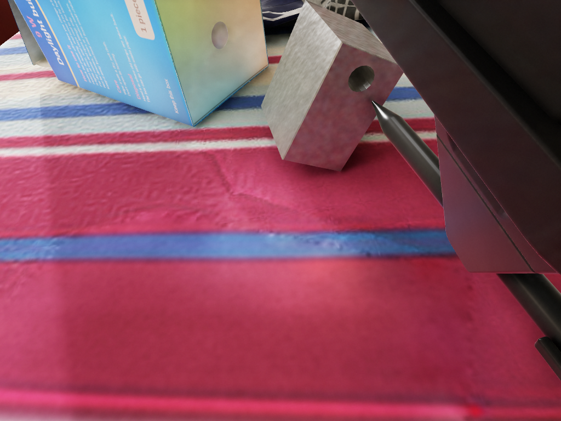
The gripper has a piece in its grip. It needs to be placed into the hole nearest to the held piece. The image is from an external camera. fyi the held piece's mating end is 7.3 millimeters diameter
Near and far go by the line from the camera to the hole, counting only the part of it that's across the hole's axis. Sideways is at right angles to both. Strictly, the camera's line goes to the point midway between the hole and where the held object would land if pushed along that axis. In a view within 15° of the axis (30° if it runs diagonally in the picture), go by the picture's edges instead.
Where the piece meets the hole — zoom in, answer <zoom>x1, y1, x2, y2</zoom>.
<zoom>310, 40, 430, 160</zoom>
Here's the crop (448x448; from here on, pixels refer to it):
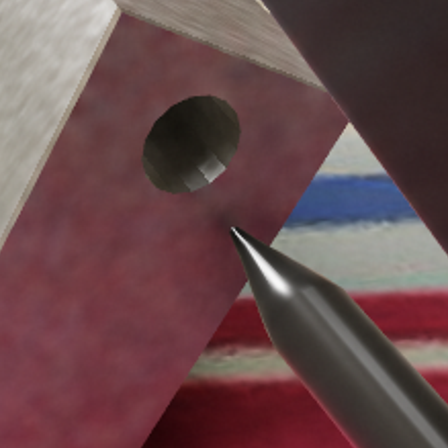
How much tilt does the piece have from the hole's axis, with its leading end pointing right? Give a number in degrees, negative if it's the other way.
-1
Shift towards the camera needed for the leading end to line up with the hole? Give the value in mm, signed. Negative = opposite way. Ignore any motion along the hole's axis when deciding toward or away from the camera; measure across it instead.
10.4
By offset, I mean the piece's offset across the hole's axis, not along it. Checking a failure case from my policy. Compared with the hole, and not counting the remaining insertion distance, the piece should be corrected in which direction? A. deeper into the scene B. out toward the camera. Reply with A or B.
B
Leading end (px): (233, 230)
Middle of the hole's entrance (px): (191, 145)
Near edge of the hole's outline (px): (164, 111)
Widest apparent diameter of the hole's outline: 112 px
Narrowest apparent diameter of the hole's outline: 83 px
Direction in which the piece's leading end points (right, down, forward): [-0.25, -0.69, 0.68]
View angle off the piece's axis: 40 degrees
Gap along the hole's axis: 0.3 mm
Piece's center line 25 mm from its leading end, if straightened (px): (357, 387)
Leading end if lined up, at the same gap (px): (192, 147)
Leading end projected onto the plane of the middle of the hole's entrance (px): (232, 228)
